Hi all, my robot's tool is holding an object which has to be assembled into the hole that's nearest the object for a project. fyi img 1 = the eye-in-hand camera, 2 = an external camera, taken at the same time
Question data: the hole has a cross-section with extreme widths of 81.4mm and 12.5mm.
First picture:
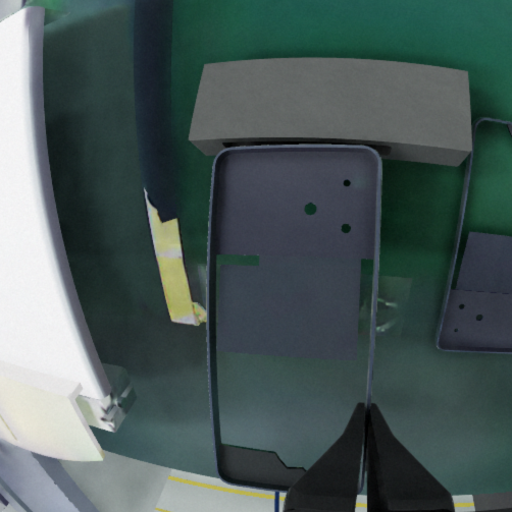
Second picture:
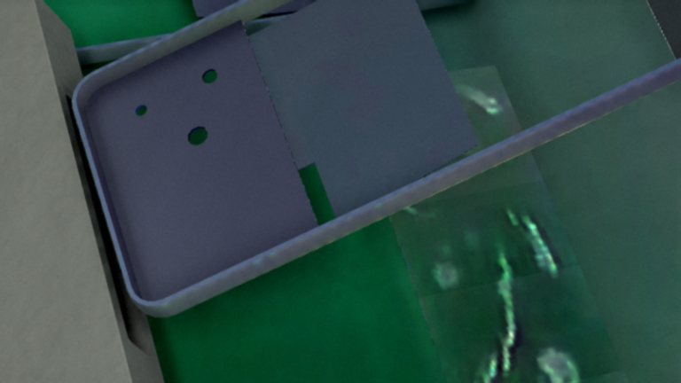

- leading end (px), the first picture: [296, 146]
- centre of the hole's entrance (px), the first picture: [305, 146]
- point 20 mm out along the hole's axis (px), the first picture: [301, 185]
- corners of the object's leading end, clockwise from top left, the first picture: [222, 146], [374, 144], [373, 150], [227, 151]
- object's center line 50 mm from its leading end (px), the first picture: [290, 255]
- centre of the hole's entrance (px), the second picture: [106, 220]
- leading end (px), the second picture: [102, 202]
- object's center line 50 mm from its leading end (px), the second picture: [275, 118]
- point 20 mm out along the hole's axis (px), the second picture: [172, 187]
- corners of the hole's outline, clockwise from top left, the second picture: [64, 92], [86, 114], [150, 358], [128, 339]
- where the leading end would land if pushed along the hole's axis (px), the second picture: [88, 209]
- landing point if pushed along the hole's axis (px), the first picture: [297, 137]

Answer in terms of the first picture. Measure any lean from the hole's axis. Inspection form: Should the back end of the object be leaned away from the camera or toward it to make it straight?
The back end should be leaned 2.3° toward the camera.

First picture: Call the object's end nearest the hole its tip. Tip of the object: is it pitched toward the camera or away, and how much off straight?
Toward, 2.3°

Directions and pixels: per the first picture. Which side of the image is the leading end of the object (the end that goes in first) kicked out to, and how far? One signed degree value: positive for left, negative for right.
1.8°

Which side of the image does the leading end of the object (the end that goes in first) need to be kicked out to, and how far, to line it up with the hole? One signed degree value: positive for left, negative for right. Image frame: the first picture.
-1.8°

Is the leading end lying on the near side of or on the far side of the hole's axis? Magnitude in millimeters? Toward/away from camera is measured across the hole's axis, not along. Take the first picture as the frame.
near side, 10 mm

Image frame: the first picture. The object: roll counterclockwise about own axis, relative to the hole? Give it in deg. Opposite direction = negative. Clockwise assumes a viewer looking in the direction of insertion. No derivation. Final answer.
+0.9

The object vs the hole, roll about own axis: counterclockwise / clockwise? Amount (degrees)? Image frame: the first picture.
counterclockwise, 0.9 degrees
